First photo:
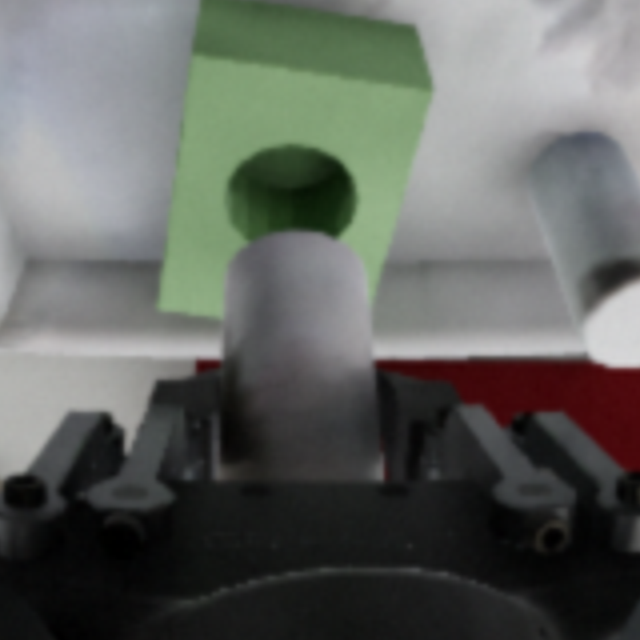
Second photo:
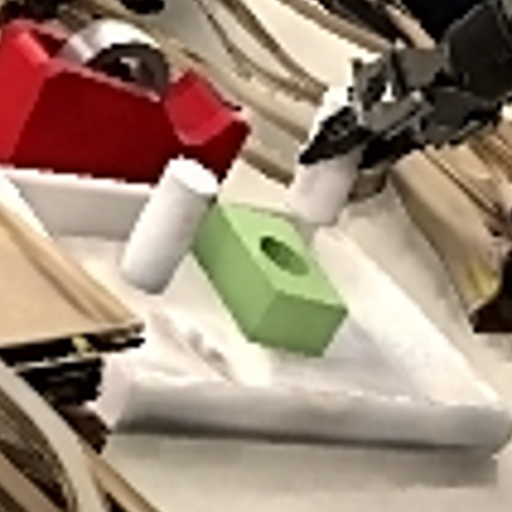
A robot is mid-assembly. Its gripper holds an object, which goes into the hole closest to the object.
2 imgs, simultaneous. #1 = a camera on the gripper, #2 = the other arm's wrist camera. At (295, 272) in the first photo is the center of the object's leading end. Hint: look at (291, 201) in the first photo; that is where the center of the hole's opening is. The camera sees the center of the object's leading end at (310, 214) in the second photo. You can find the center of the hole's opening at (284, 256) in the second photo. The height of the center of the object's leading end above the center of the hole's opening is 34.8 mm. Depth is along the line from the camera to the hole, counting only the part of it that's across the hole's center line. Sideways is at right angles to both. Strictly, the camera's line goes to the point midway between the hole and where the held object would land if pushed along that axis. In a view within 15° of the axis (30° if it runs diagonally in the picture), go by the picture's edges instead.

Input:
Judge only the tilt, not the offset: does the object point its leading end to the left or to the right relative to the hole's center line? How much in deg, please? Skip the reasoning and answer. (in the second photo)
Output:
right, 8°
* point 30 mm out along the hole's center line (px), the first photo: (292, 268)
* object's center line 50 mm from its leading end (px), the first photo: (299, 441)
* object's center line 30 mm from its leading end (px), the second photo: (327, 170)
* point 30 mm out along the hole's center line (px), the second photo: (305, 218)
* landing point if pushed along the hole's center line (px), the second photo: (285, 259)
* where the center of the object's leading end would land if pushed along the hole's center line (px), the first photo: (293, 194)
